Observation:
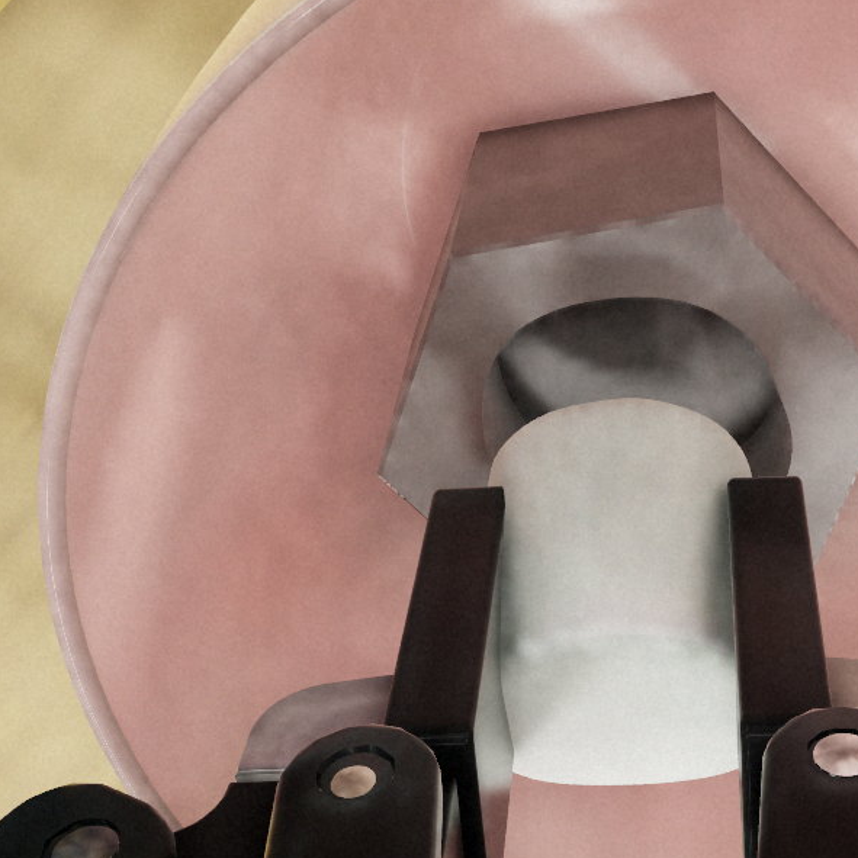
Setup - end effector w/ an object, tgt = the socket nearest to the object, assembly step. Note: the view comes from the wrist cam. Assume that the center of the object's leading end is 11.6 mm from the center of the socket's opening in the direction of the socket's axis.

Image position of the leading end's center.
(624, 474)

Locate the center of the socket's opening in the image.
(633, 434)

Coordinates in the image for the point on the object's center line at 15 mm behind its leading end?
(624, 598)

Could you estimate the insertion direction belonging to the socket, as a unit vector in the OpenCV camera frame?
[0.00, -0.38, 0.92]

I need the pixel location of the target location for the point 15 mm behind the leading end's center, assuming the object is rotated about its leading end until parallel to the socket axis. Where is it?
(622, 562)

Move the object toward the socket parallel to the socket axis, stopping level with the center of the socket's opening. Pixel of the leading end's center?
(626, 415)

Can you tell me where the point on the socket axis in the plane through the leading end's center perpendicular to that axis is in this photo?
(632, 494)

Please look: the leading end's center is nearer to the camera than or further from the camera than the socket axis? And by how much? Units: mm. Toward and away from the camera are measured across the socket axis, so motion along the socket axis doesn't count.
nearer, 2.4 mm

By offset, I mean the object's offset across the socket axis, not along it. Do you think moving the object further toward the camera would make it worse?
Yes

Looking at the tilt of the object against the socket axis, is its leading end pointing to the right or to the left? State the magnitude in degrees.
left, 1°

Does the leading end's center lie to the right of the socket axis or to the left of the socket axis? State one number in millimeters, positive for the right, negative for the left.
-0.9

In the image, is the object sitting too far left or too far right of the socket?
Left

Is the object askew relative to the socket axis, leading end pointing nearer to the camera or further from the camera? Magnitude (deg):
nearer, 19°

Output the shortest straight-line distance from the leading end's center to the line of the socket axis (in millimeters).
2.6 mm
